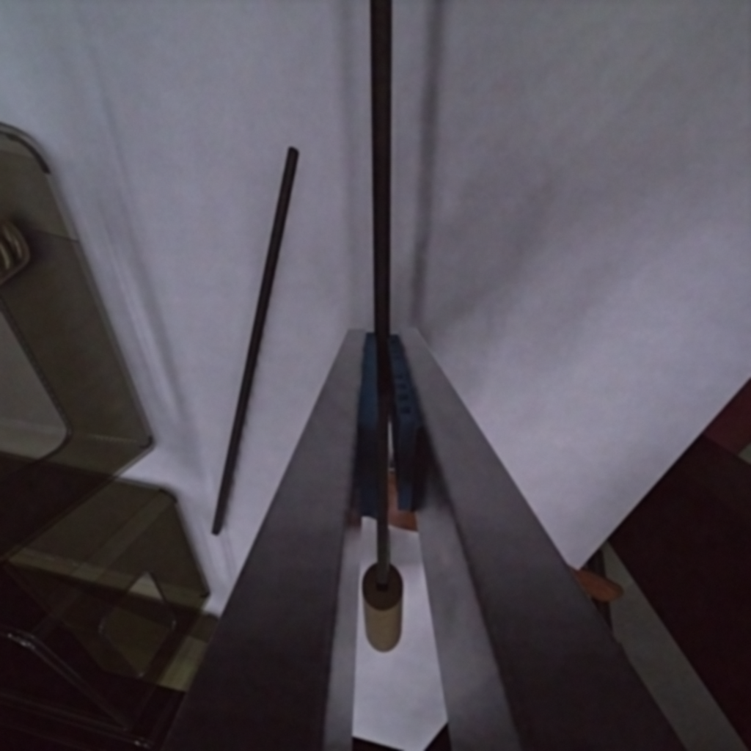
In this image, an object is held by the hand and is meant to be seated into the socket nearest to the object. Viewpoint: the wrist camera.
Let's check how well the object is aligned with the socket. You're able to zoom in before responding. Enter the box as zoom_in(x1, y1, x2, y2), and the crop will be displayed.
zoom_in(320, 510, 420, 610)
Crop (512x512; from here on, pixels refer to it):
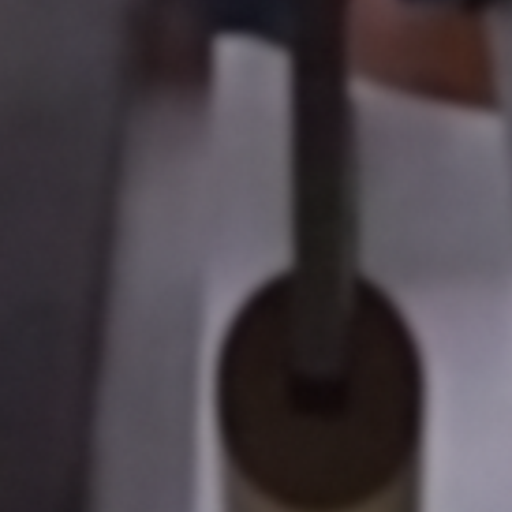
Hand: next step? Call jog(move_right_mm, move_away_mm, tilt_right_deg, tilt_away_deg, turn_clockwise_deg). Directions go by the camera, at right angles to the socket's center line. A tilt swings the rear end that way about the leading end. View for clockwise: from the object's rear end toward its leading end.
jog(-0.3, -2.1, -1, 1, -2)
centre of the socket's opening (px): (319, 379)
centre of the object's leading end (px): (321, 347)
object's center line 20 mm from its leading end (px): (321, 238)
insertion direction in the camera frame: [0.02, 0.90, 0.43]
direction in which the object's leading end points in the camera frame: [0.01, 0.90, 0.44]
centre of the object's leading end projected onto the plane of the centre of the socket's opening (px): (321, 356)
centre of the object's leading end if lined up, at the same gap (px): (318, 370)
